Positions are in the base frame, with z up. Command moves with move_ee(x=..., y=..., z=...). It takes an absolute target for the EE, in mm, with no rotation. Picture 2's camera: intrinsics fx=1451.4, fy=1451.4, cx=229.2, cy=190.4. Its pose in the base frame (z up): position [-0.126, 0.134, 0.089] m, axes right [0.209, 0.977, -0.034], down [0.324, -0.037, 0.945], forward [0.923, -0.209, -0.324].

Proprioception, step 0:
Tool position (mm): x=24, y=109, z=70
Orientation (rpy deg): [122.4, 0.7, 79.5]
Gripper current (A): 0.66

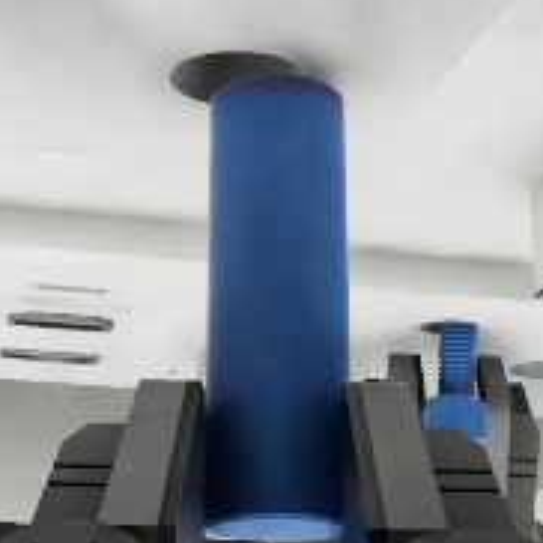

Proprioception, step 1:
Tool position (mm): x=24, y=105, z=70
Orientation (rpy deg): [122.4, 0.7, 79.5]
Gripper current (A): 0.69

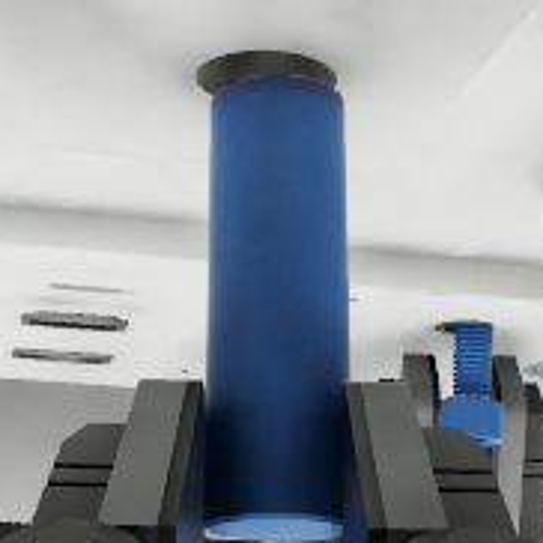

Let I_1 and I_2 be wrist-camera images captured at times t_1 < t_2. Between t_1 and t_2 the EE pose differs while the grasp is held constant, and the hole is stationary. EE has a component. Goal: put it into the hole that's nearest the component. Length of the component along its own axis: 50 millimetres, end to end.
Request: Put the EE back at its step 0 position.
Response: move_ee(x=24, y=109, z=70)
